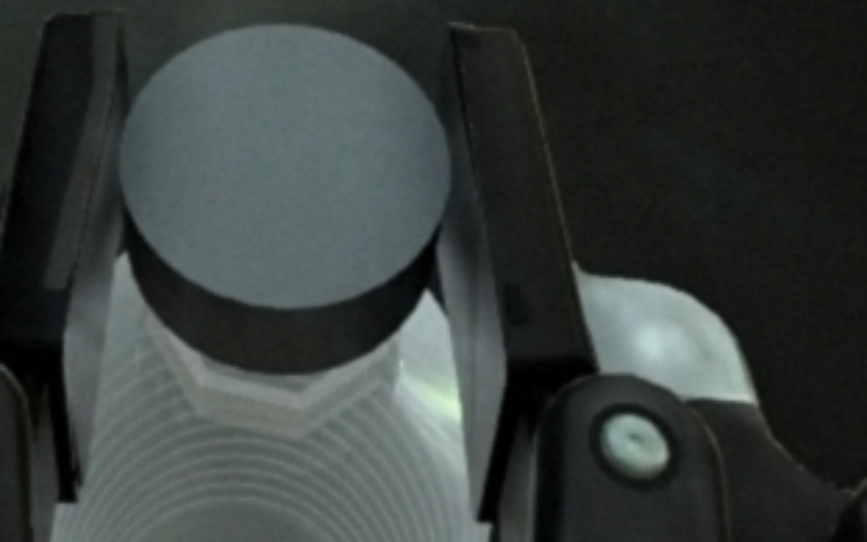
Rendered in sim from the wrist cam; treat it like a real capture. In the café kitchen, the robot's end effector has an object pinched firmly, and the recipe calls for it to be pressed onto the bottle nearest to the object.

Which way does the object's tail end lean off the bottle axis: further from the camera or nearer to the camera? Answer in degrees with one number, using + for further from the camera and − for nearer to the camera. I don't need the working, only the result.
6.2
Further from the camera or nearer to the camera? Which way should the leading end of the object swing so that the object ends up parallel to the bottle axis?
further
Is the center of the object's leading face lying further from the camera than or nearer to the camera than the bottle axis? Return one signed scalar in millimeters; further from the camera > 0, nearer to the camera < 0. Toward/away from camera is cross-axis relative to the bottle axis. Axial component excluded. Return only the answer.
3.8
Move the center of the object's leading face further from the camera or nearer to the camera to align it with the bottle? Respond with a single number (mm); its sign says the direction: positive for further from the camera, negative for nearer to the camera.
-3.8
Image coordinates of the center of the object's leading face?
[280, 225]
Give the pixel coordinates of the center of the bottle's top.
[275, 277]
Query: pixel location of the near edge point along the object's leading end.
[263, 374]
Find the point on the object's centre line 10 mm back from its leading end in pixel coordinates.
[283, 166]
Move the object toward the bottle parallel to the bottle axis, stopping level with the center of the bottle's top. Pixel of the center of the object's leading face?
[278, 240]
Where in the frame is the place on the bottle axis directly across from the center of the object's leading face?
[277, 263]
